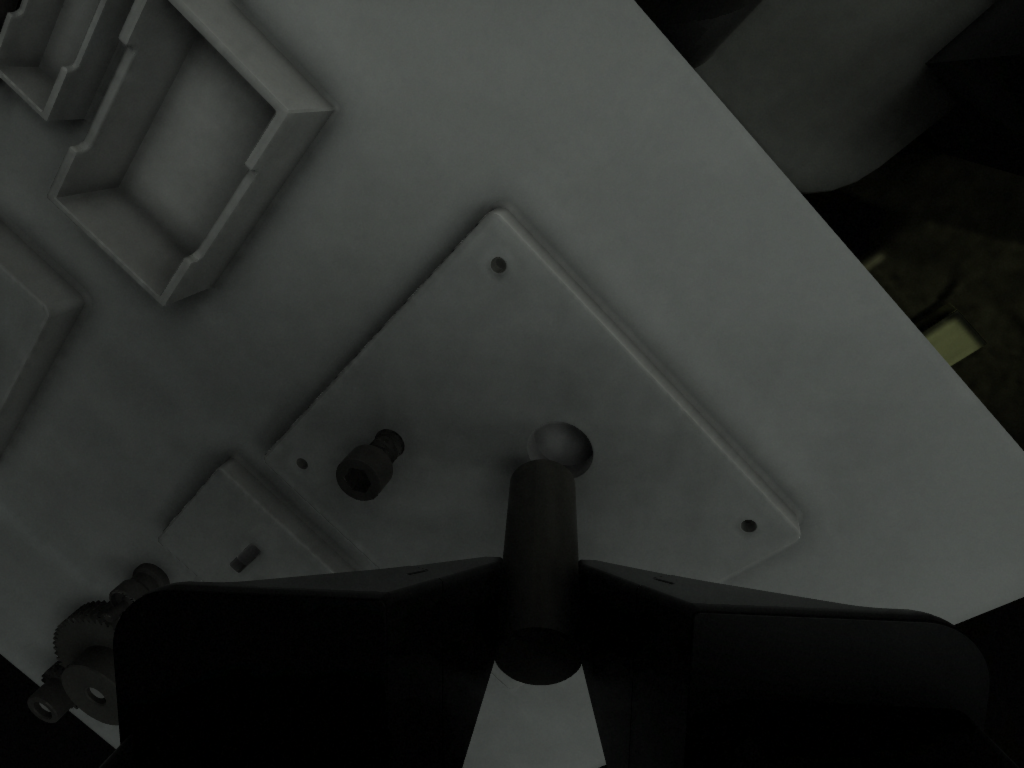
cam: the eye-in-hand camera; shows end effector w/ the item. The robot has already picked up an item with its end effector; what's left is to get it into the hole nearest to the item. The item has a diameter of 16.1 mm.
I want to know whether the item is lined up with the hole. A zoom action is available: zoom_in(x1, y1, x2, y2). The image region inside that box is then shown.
zoom_in(330, 270, 720, 660)
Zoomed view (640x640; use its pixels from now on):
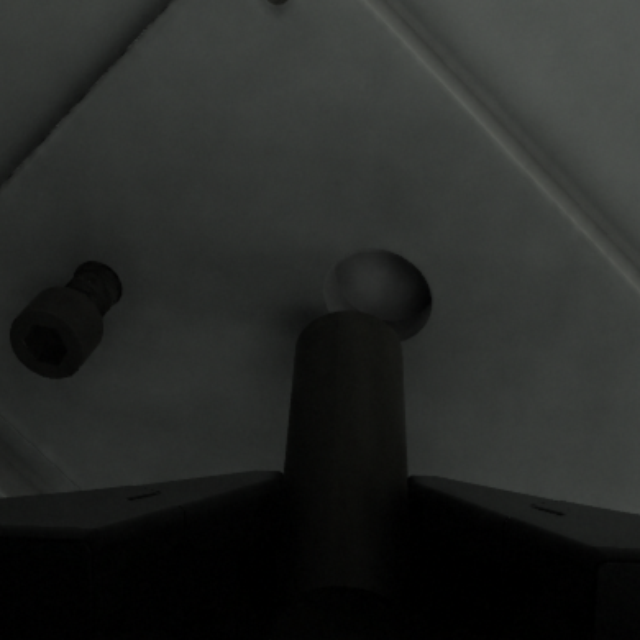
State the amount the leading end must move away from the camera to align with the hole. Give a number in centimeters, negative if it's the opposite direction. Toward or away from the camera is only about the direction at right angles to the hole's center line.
-0.30
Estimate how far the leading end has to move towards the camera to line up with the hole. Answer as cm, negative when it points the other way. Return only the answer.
0.30
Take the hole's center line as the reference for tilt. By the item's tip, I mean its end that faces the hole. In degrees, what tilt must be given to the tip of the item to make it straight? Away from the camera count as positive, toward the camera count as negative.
+2°
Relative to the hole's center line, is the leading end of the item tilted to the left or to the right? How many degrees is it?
13° left
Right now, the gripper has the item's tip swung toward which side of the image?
Left
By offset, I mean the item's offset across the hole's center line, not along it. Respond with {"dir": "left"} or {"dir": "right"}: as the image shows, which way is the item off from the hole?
{"dir": "left"}
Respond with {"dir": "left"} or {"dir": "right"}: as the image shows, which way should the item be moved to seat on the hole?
{"dir": "right"}
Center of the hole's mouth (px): (377, 297)
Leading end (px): (348, 351)
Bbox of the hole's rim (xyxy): [324, 249, 430, 344]
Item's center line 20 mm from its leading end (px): (346, 447)
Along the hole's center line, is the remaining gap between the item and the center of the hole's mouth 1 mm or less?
No
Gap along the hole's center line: 1.21 cm
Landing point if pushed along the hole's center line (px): (365, 310)
